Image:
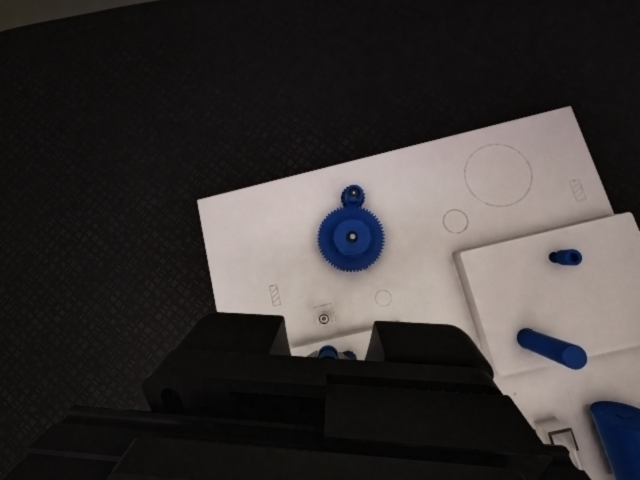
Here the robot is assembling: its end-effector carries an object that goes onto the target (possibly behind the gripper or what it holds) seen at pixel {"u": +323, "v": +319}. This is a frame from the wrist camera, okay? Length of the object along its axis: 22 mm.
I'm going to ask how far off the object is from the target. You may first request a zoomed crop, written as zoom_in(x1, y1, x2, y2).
zoom_in(260, 290, 360, 390)
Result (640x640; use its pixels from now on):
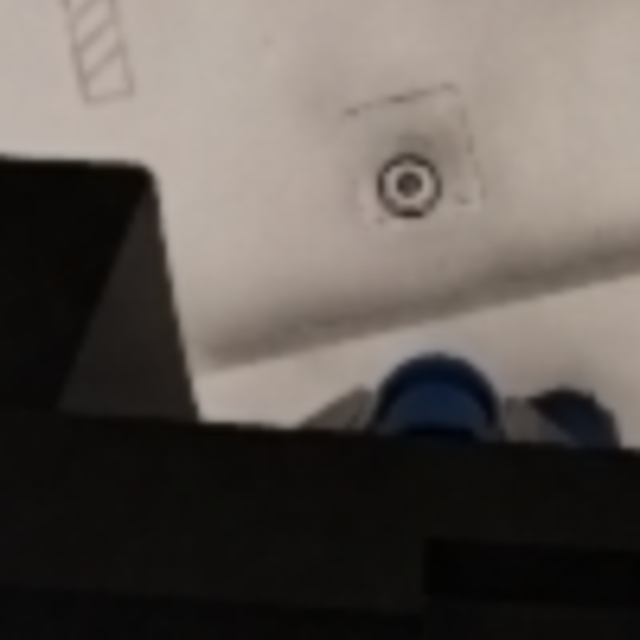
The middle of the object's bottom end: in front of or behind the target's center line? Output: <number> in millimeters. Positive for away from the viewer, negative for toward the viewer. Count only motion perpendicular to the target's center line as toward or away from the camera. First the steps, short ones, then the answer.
Leading end at (437, 420), target at (408, 187)
Gap along the axis ≈ 32.8 mm
Pushed straight on, it lands at (440, 315)
Its miss has a component of 124.3 px away from the viewer
Scale that way ≈ 7.69 px/mm
Offset = 124.3 / 7.69 = 16.2 mm
So: 16.2
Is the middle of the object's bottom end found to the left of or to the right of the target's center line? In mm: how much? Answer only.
Right, 5.5 mm
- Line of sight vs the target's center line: 14 deg
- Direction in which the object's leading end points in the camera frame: [0.05, 0.07, 1.00]
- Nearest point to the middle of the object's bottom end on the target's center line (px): (399, 264)
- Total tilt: 2 deg
